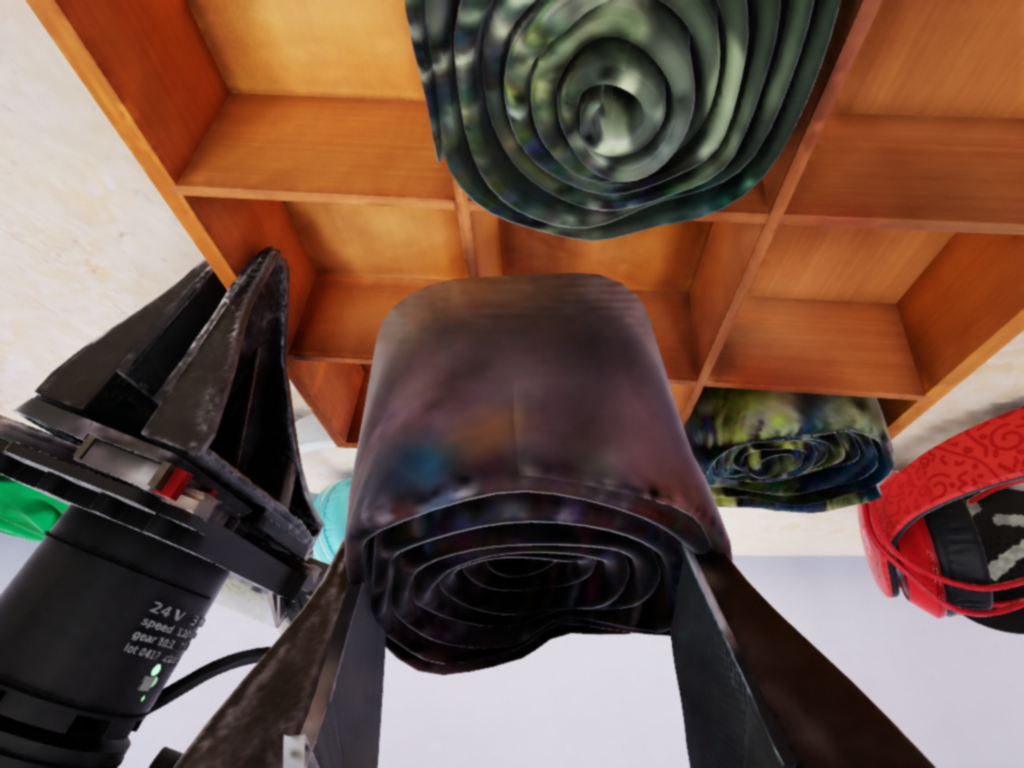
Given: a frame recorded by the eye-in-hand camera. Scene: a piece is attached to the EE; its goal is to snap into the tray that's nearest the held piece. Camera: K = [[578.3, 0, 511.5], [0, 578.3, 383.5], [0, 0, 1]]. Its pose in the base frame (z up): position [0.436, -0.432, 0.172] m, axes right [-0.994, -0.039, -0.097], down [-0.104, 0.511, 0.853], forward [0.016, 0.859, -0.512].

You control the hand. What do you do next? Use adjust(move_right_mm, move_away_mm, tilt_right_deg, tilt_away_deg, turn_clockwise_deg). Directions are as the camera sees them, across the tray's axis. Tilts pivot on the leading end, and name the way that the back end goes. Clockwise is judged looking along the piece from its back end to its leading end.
adjust(26.0, 0.2, -8, 12, 0)

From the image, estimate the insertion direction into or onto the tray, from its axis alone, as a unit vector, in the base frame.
[0.00, 0.00, -1.00]

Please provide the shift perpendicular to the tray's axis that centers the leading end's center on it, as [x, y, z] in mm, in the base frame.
[-26.0, -1.7, 0.0]

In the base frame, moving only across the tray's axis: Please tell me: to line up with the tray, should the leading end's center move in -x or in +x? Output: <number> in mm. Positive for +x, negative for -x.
-26.0

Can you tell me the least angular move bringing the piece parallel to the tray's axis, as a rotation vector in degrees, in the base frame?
[-13, 8, 0]
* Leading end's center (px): [515, 382]
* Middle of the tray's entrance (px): [601, 310]
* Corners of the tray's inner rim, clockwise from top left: [469, 211], [768, 222], [697, 381], [490, 368]
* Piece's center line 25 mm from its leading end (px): [519, 447]
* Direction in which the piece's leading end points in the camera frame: [-0.04, -0.73, 0.69]
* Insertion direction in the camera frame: [0.10, -0.85, 0.51]
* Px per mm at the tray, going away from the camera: 1.9
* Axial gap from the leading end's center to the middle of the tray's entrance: 30.5 mm
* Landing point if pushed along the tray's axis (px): [523, 305]
